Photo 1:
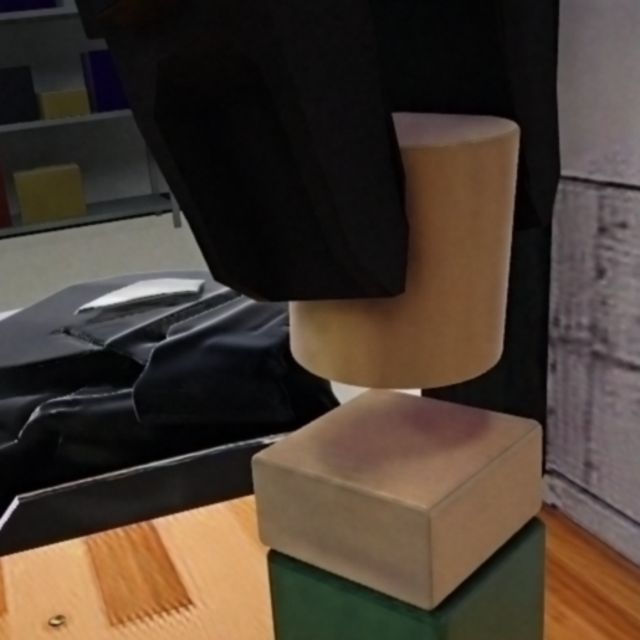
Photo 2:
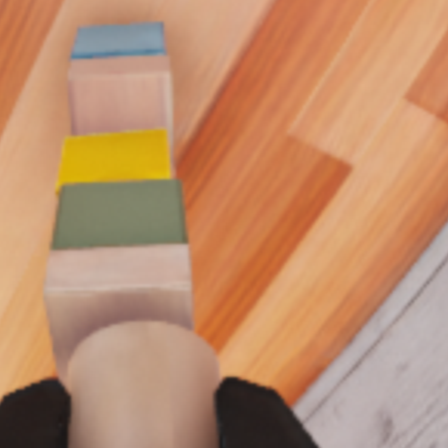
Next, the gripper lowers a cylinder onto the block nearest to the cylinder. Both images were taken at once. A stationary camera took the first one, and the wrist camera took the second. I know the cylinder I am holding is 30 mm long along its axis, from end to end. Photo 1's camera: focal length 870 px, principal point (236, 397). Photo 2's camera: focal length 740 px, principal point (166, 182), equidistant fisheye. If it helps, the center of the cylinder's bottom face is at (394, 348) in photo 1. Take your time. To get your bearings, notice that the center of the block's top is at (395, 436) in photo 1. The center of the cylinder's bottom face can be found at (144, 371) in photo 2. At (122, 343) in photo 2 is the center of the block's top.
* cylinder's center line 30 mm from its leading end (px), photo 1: (399, 126)
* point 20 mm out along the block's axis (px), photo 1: (389, 298)
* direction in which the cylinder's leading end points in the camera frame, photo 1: [0.05, 0.91, 0.42]
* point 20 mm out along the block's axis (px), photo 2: (120, 416)
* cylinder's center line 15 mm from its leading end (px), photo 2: (144, 434)
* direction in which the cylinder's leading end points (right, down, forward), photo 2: [-0.03, -0.57, 0.82]
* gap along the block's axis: 11 mm
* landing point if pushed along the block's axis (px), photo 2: (143, 333)
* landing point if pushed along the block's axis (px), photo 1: (397, 421)
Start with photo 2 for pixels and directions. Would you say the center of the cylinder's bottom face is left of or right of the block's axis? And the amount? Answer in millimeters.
right, 4 mm
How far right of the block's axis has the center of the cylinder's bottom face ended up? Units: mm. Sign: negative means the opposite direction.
4
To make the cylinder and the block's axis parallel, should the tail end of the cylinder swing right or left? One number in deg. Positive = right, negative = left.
-0.3
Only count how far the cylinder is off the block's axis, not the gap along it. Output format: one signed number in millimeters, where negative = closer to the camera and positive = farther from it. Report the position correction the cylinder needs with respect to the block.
3
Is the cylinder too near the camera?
Yes
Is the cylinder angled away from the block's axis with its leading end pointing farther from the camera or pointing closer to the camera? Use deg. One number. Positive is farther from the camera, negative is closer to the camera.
-4.3
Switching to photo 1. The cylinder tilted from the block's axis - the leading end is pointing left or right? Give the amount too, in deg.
left, 3.5 deg
